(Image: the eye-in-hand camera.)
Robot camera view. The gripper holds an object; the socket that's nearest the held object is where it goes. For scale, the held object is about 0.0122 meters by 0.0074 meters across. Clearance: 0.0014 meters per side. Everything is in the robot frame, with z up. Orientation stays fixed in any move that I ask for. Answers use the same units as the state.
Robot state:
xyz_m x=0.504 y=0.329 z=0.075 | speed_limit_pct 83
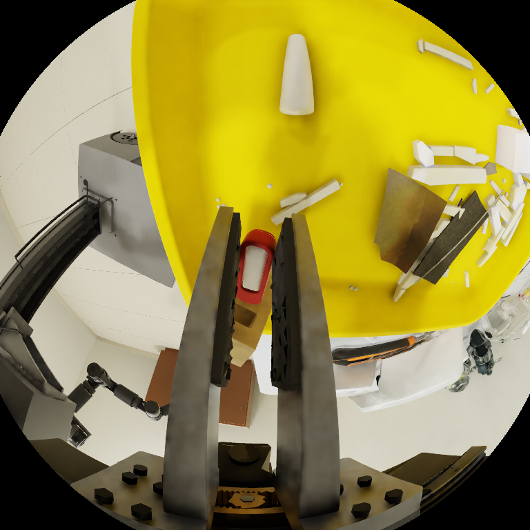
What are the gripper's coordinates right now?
x=0.504 y=0.329 z=0.075
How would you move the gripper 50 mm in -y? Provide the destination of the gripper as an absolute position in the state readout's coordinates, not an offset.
x=0.504 y=0.279 z=0.075
